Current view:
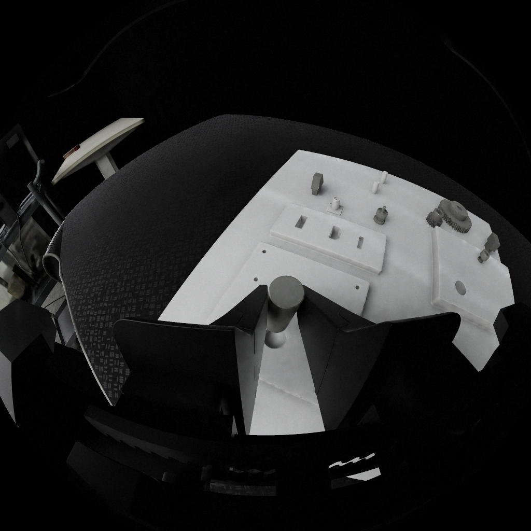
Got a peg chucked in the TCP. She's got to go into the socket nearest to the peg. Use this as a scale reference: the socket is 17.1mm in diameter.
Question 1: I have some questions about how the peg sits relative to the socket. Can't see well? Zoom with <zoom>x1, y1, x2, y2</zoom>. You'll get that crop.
<zoom>220, 270, 330, 380</zoom>
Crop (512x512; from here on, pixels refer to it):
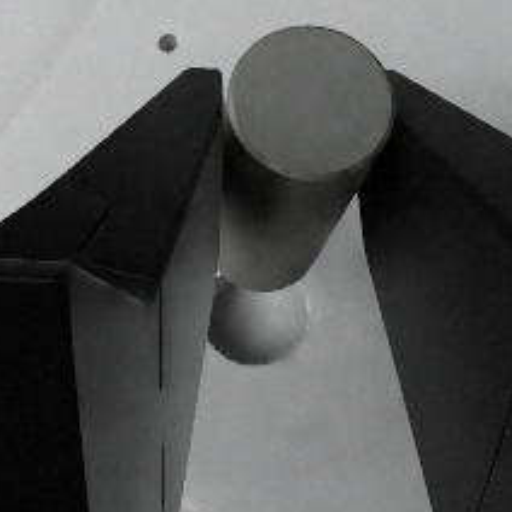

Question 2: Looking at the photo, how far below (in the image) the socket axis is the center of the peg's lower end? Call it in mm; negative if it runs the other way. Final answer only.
-6.0

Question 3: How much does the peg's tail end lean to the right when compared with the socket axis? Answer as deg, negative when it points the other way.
7.8

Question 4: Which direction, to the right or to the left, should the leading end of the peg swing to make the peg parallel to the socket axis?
Right

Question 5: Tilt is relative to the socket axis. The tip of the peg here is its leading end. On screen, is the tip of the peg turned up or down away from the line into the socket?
up

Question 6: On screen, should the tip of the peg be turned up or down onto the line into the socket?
down
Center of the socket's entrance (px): [255, 313]
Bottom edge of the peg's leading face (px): [263, 293]
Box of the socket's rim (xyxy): [202, 262, 309, 364]
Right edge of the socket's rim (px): [309, 311]
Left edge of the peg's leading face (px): [205, 237]
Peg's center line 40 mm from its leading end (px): [299, 135]
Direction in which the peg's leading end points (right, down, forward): [-0.05, 0.51, 0.86]
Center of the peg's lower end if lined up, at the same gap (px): [248, 278]
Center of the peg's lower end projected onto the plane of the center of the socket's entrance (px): [267, 277]
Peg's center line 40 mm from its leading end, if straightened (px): [246, 120]
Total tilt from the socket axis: 8.2°
